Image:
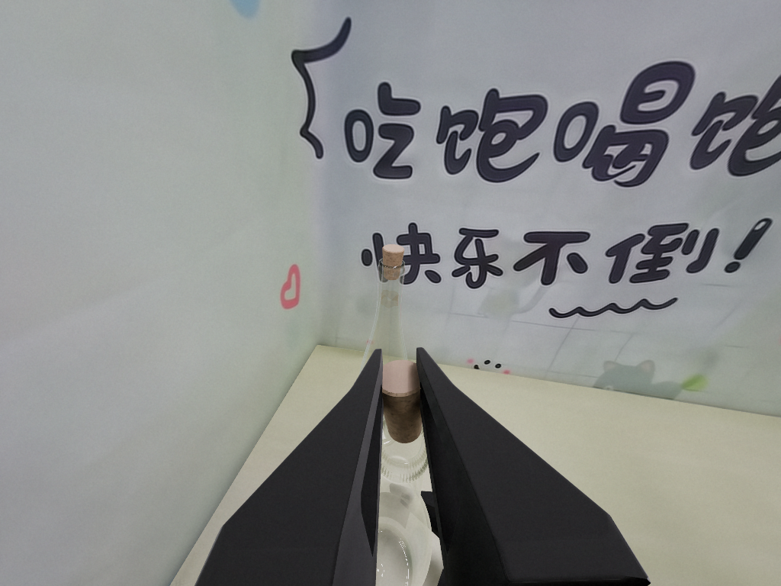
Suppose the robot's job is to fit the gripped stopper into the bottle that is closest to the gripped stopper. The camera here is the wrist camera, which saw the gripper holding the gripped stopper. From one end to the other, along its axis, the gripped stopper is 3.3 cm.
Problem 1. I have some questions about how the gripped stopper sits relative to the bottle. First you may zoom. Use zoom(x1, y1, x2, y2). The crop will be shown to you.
zoom(330, 330, 460, 460)
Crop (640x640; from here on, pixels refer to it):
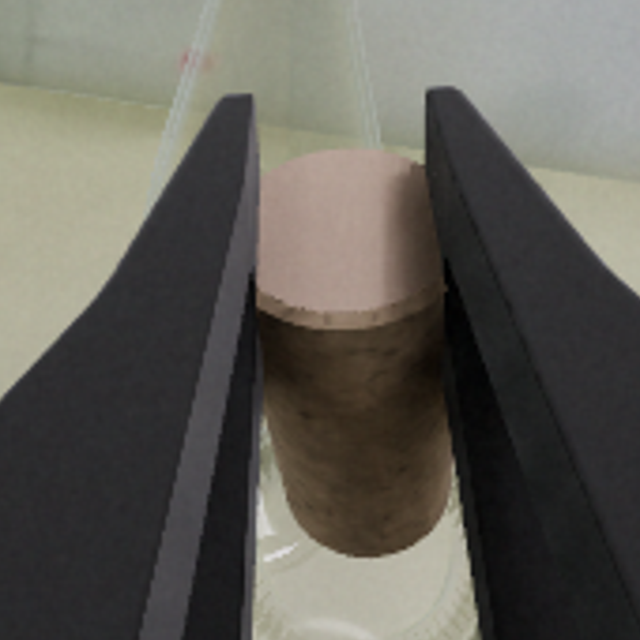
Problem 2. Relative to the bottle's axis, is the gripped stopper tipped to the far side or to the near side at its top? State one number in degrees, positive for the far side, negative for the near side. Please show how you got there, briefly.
Lower end at (368, 483)
30 mm back along its center line: (347, 252)
If it were straight, that would be at (399, 295)
The difference has a component of 35.4 px to the far side
At about 9.38 px/mm, that's 35.4 / 9.38 = 3.8 mm
Its top leans asin(3.8 / 30) = 7° that way, so its lower end points to the near side
Answer: +7
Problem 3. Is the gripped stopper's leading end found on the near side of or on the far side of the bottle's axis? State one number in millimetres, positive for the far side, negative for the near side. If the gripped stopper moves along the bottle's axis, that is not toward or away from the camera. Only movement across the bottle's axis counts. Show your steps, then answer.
Lower end at (368, 483), bottle at (357, 517)
Gap along the axis ≈ 5.5 mm
Pushed straight in, it lands at (363, 513)
Its miss has a component of 5.2 px to the far side
Scale that way ≈ 9.81 px/mm
Offset = 5.2 / 9.81 = 0.5 mm
Answer: +0.5
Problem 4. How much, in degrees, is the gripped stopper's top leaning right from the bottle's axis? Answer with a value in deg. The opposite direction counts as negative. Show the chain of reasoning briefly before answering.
Lower end at (368, 483)
30 mm back along its center line: (347, 252)
If it were straight, that would be at (399, 295)
The difference has a component of 59.0 px left
At about 11.3 px/mm, that's 59.0 / 11.3 = 5.2 mm
Its top leans asin(5.2 / 30) = 10° that way, so its lower end points right
Answer: -10
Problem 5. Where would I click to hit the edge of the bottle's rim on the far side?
(374, 417)
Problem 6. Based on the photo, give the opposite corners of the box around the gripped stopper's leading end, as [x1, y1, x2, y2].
[285, 412, 452, 564]
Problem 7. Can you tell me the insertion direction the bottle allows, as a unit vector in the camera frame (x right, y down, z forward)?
[-0.06, 0.85, 0.52]
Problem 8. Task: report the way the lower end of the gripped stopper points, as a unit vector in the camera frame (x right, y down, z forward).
[0.09, 0.92, 0.38]
